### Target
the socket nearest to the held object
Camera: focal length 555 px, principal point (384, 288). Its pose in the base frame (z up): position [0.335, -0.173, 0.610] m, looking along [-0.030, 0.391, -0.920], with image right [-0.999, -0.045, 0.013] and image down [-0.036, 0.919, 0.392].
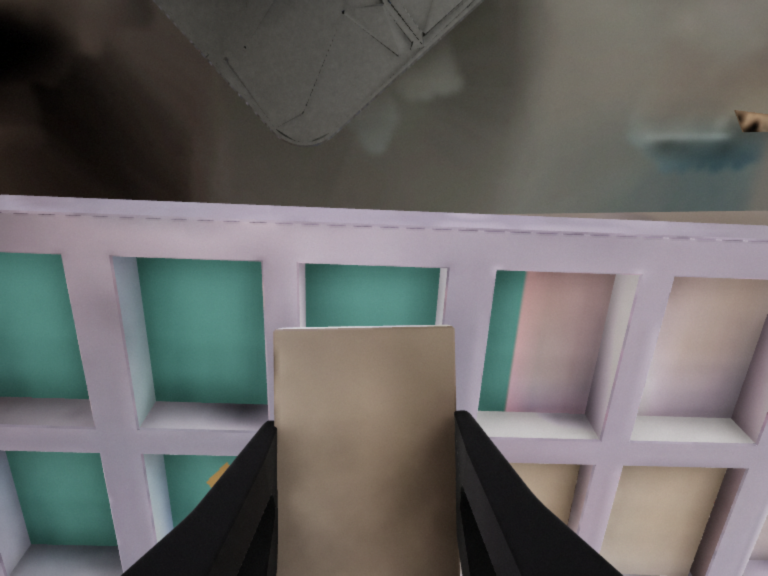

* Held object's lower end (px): (367, 444)
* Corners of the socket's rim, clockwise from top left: (297, 262), (448, 267), (432, 437), (300, 433)
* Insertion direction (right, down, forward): [-0.01, -0.39, 0.92]
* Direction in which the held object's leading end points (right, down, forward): [-0.01, 0.04, 1.00]
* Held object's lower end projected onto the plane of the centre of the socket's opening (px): (369, 352)
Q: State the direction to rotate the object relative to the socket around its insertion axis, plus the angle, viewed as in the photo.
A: clockwise, 3°
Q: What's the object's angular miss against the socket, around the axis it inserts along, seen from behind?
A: 3 degrees counterclockwise
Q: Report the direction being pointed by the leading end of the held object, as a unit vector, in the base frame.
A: [-0.02, 0.42, -0.91]
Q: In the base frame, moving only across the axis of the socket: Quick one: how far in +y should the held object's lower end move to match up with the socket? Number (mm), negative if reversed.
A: 1.1
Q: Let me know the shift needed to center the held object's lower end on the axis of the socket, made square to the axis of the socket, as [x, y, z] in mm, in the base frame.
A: [-0.2, 1.1, 0.0]
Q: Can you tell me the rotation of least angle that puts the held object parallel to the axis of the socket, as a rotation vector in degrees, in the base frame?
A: [-25, -1, 0]
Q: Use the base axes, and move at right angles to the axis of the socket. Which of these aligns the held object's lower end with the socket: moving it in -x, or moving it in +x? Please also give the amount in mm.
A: -x, 0.2 mm
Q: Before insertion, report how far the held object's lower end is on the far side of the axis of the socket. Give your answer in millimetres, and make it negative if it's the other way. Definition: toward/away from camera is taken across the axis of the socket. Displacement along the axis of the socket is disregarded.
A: -1.2
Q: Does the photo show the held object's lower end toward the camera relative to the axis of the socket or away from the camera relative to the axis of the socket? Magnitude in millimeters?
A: Toward, 1.2 mm
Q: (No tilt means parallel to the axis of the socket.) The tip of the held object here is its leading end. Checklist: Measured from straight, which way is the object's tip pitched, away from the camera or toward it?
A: The tip is pitched 25° away from the camera.
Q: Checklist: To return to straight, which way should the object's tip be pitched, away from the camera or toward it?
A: The tip should be pitched 25° toward the camera.
